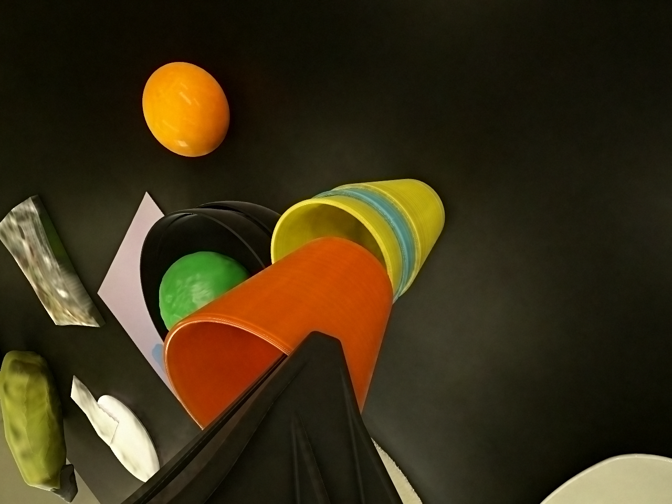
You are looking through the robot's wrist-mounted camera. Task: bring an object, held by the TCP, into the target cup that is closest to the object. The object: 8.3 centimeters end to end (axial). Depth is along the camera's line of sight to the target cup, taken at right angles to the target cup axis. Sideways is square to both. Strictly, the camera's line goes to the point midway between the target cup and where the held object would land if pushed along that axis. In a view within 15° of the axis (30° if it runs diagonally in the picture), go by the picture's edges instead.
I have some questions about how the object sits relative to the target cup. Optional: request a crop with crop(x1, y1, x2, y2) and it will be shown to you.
crop(260, 80, 560, 380)
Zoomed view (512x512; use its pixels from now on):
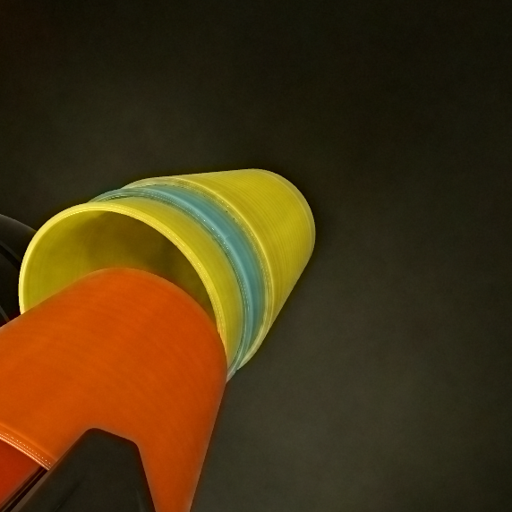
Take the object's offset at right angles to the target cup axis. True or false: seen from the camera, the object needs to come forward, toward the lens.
False
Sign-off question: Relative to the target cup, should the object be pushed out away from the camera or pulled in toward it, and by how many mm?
Out away from the camera, 12.7 mm
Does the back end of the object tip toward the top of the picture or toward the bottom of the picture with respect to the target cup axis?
down
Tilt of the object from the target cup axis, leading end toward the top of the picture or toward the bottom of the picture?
up
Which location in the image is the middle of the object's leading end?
(140, 347)
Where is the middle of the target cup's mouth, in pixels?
(113, 322)
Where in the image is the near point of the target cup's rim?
(193, 265)
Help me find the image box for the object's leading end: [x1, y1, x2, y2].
[60, 265, 228, 422]
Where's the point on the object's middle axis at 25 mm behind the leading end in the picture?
(103, 396)
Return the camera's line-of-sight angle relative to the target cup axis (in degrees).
40
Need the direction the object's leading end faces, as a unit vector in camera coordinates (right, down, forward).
[0.42, -0.47, 0.78]
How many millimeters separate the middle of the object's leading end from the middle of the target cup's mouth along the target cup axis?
11.5 mm
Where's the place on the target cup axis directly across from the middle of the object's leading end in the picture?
(93, 335)
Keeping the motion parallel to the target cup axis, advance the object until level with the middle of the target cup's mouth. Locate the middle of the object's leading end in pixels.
(159, 333)
